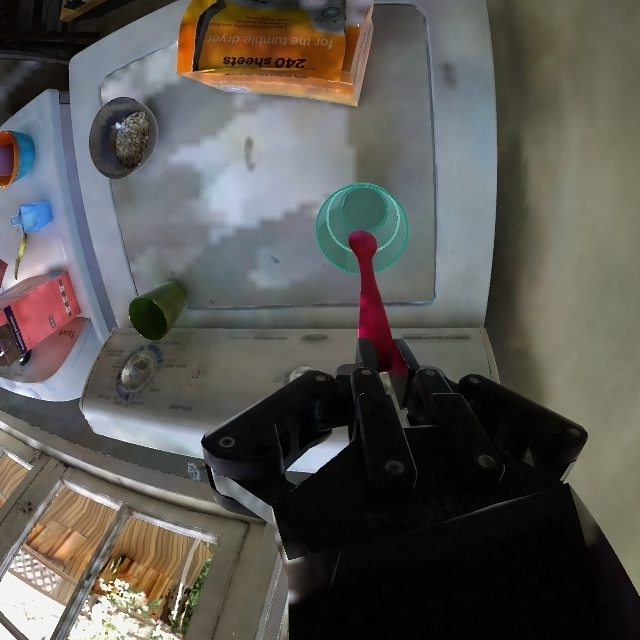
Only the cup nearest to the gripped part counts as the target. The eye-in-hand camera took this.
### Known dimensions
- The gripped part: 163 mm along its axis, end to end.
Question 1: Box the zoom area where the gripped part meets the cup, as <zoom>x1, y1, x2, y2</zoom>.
<zoom>280, 140, 440, 300</zoom>
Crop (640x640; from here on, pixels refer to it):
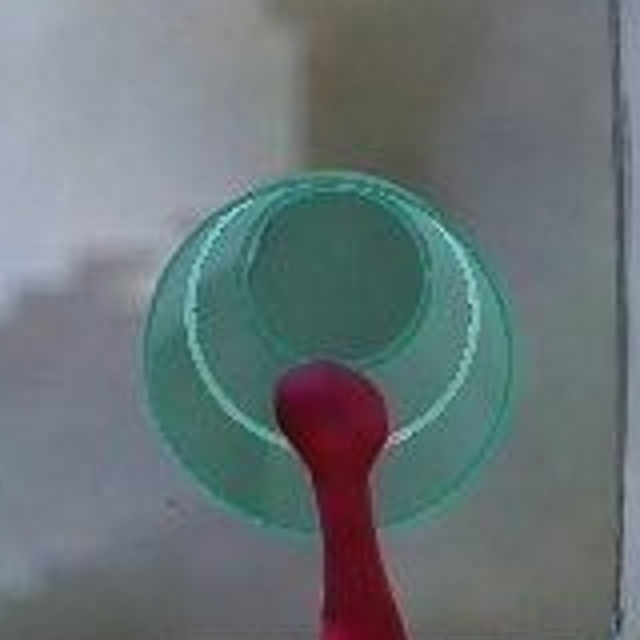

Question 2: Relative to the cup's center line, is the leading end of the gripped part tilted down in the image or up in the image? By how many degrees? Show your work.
Leading end at (327, 363)
50 mm back along its center line: (341, 474)
If it were straight, that would be at (320, 417)
The difference has a component of 58.3 px down in the image
At about 4.91 px/mm, that's 58.3 / 4.91 = 11.9 mm
Its tail end leans asin(11.9 / 50) = 14° that way, so its leading end points up in the image
Answer: up, 14°
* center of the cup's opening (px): (327, 362)
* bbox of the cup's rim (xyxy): [150, 185, 506, 530]
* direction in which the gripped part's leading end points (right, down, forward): [0.05, -0.67, 0.74]
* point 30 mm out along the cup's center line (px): (324, 392)
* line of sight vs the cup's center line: 12°
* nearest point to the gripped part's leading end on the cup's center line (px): (327, 363)
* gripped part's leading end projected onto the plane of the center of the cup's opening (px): (327, 362)
